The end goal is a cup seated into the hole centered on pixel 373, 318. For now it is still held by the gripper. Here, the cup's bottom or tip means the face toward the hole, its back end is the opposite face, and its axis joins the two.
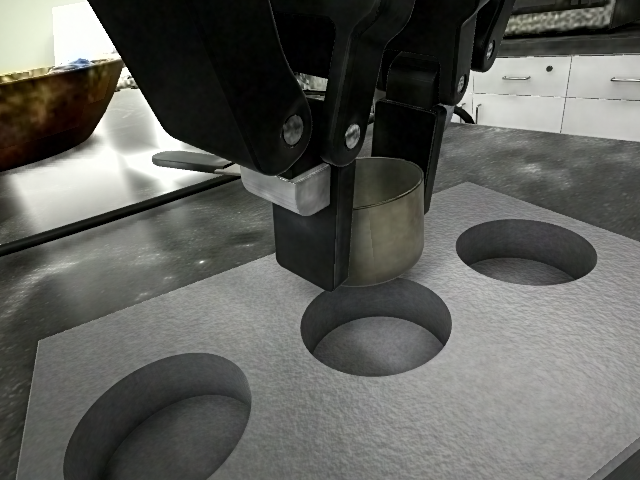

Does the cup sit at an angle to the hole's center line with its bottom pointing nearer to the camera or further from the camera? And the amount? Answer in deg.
0 degrees

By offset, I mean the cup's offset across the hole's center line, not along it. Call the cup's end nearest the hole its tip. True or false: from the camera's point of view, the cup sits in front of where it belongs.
False

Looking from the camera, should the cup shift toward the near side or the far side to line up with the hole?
Near side

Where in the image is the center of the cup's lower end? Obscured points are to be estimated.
(362, 257)

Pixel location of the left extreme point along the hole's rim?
(300, 323)

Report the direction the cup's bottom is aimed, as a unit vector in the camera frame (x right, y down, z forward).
[0.15, 0.87, 0.48]

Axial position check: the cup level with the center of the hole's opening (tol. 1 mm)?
No

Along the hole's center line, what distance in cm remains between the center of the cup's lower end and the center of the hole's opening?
0.42 cm

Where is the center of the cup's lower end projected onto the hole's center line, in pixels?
(372, 306)

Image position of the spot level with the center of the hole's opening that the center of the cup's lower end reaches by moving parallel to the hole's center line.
(363, 268)
